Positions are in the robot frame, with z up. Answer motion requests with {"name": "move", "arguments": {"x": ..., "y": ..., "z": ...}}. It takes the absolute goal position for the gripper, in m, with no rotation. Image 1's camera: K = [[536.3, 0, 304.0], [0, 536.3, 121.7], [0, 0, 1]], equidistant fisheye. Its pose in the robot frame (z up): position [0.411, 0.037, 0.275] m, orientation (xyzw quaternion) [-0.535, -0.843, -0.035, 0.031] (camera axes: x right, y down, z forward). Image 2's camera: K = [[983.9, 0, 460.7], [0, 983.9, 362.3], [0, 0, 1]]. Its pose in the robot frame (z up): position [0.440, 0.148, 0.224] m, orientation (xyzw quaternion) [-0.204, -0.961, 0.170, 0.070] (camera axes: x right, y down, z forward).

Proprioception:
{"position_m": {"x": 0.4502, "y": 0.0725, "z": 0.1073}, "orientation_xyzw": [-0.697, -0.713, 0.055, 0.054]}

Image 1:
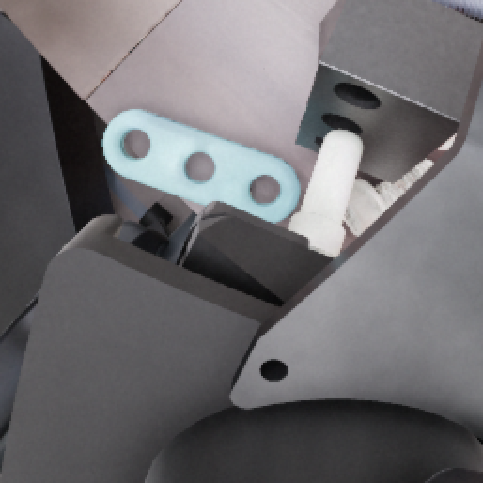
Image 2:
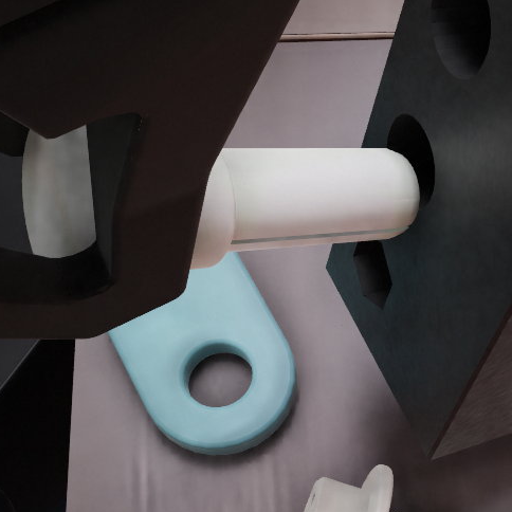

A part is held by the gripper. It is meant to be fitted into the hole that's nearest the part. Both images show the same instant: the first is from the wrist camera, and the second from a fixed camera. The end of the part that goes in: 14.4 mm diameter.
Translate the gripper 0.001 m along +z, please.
{"name": "move", "arguments": {"x": 0.4502, "y": 0.0725, "z": 0.1083}}
